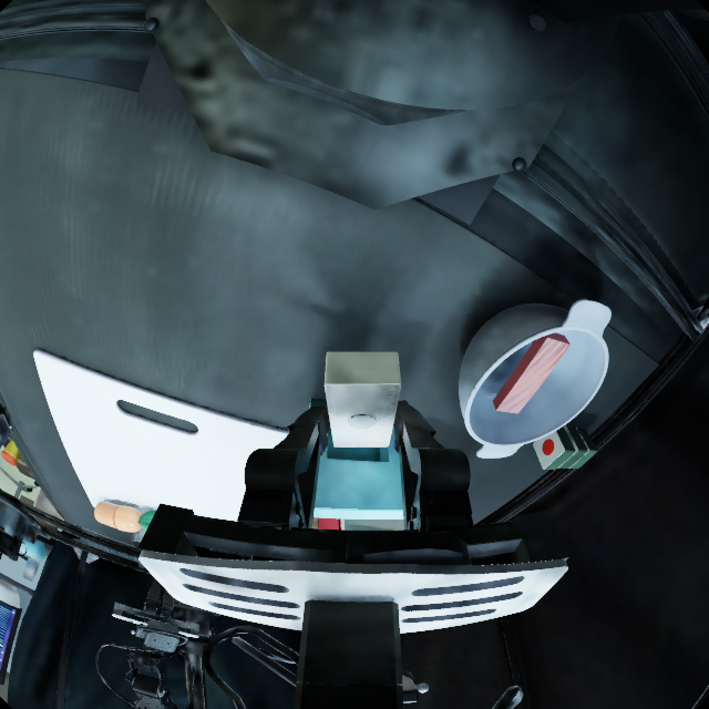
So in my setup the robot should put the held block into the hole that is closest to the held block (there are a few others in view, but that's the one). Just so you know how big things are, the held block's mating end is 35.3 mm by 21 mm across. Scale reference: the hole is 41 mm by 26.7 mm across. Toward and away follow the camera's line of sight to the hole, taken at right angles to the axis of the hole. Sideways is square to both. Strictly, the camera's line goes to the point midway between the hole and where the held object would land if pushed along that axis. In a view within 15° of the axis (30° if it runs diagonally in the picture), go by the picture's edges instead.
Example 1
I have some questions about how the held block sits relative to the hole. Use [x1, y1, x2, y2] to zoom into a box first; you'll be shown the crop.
[320, 350, 460, 490]
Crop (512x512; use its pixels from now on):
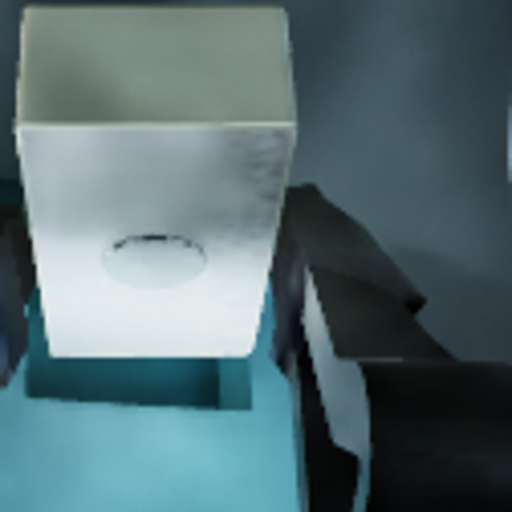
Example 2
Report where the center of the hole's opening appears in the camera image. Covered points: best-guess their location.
(139, 337)
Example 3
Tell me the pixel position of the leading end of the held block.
(150, 305)
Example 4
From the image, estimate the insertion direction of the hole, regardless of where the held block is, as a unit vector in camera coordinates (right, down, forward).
[-0.21, 0.62, 0.75]
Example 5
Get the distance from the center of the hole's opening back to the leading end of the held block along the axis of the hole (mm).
7 mm
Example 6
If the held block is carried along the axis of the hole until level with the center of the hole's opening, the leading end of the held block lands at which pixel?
(142, 321)
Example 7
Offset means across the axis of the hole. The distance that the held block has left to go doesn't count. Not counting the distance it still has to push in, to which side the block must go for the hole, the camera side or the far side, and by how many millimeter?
To the camera side, 3 mm.
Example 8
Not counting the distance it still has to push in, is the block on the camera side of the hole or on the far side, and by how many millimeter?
On the far side, 3 mm.
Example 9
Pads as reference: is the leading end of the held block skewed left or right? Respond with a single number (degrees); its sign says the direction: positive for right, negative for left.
0
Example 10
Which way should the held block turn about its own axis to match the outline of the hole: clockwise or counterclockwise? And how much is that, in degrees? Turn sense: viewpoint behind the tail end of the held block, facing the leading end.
Counterclockwise, 1°
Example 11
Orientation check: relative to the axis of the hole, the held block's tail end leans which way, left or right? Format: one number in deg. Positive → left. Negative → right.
11
